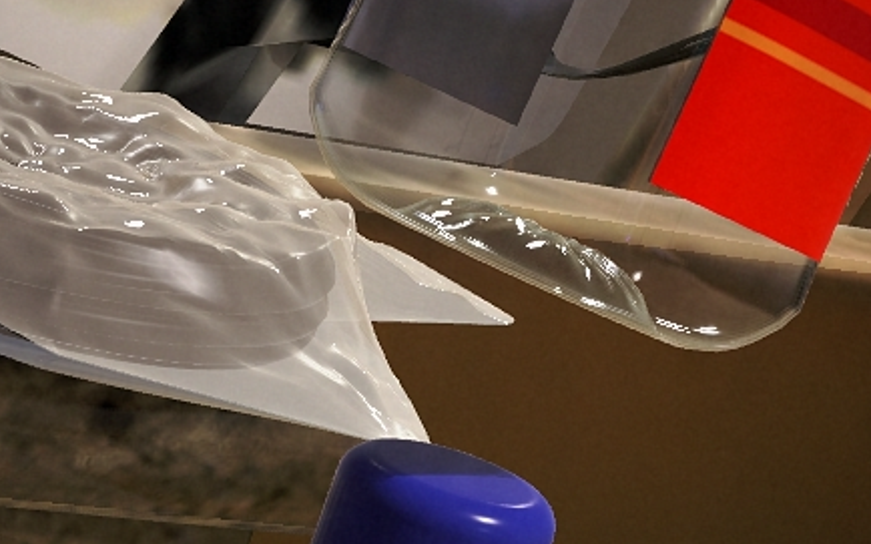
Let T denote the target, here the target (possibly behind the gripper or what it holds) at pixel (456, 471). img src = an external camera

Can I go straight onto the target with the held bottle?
Not yet. Tilt the held bottle's top 6° left and 11° towards the camera, pivoting on its lower end. Then push it straight on.
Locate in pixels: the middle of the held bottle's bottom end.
(522, 276)
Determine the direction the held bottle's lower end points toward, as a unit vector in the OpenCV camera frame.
[-0.41, 0.91, 0.05]
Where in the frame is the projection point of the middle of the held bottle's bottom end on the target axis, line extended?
(519, 276)
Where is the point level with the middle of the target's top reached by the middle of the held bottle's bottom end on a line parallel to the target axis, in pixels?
(459, 470)
